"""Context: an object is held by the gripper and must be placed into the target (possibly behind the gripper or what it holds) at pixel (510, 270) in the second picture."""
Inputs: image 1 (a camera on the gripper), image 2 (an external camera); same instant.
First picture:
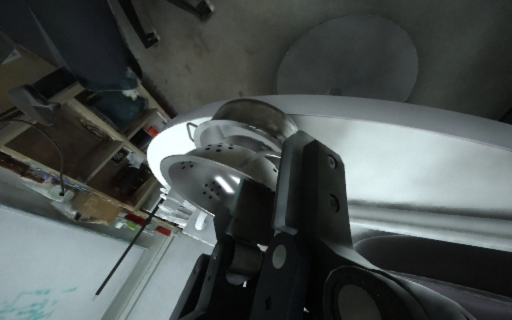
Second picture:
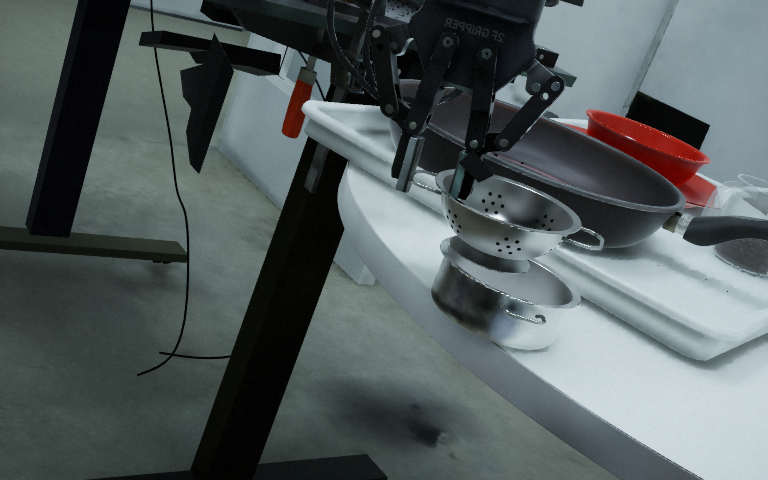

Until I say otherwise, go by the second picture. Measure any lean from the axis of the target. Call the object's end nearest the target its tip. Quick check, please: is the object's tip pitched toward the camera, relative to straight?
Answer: No
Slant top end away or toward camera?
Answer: away
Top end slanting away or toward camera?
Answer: toward
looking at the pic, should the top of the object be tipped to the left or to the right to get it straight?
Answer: right
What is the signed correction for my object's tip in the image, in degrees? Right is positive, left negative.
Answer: -3.0°
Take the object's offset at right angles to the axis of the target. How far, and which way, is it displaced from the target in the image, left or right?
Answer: 17.2 mm left
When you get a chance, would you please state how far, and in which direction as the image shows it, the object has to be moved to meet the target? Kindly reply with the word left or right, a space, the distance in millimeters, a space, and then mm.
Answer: right 17.2 mm
